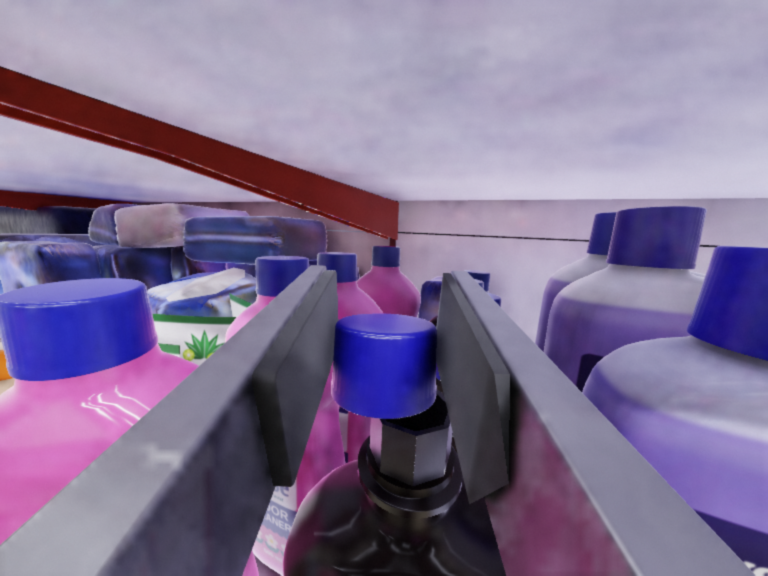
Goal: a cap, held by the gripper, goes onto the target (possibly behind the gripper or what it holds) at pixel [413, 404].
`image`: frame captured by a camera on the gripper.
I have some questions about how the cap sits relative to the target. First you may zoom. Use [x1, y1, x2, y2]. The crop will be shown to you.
[290, 250, 540, 500]
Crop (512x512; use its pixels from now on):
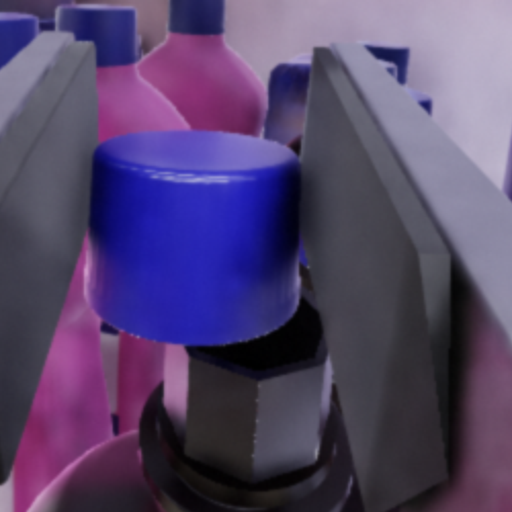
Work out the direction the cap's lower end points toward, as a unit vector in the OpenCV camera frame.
[-0.04, 1.00, 0.09]
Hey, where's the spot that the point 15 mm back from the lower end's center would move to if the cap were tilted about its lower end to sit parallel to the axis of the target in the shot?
(196, 181)
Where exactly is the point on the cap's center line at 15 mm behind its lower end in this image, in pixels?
(195, 177)
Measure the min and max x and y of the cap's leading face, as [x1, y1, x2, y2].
[84, 245, 299, 347]
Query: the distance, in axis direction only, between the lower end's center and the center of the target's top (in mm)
4 mm
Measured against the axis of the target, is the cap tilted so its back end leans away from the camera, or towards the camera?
away
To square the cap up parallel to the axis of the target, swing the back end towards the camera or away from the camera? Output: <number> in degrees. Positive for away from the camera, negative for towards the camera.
-7
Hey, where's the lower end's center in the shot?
(191, 286)
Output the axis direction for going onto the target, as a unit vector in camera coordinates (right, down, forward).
[-0.04, 0.98, 0.20]
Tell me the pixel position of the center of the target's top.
(252, 317)
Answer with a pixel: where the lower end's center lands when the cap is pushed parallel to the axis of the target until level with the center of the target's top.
(190, 314)
